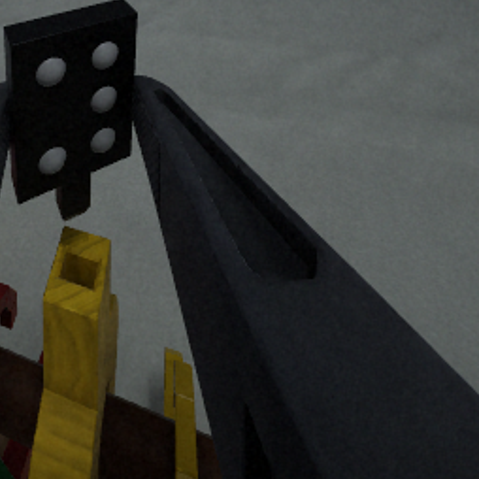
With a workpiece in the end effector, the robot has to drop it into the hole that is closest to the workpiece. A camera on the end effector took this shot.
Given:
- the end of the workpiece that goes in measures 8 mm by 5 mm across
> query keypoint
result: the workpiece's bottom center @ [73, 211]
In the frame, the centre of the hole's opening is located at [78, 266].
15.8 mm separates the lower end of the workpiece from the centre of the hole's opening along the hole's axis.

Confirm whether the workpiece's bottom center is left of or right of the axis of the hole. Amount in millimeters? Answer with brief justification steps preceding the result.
Bottom at [73, 211], hole at [78, 266]
Gap along the axis ≈ 15.8 mm
Pushed straight in, it lands at [73, 264]
Its miss has a component of 5.7 px left
Scale that way ≈ 3.76 px/mm
Offset = 5.7 / 3.76 = 1.5 mm
Answer: 1.5 mm left

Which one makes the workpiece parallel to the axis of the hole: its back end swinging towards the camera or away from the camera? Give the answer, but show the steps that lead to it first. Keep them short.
If it were straight, the workpiece would be seen about 41° from end-on
It's seen about 34° from end-on
Its back end leans 41 - 34 = 7° towards the camera, so its bottom points away from the camera
Answer: Away

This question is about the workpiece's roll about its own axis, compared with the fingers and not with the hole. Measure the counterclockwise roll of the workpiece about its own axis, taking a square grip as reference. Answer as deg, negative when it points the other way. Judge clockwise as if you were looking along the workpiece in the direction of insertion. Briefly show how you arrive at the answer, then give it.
Across its bottom, its midline runs from [60, 217] to [85, 205]
Square in the fingers, that would run from [59, 211] to [86, 210]
So it's rolled about 21° counterclockwise
Answer: 21

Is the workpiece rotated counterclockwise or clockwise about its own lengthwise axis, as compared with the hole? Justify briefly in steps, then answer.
Across its bottom, its midline runs from [60, 217] to [85, 205]
Matched to the hole, that would run from [60, 207] to [86, 215]
So it's rolled about 38° counterclockwise
Answer: Counterclockwise

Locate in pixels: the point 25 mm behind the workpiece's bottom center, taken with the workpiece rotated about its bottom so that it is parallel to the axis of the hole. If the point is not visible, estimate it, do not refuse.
[72, 122]

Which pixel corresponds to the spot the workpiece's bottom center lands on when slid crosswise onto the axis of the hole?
[78, 212]
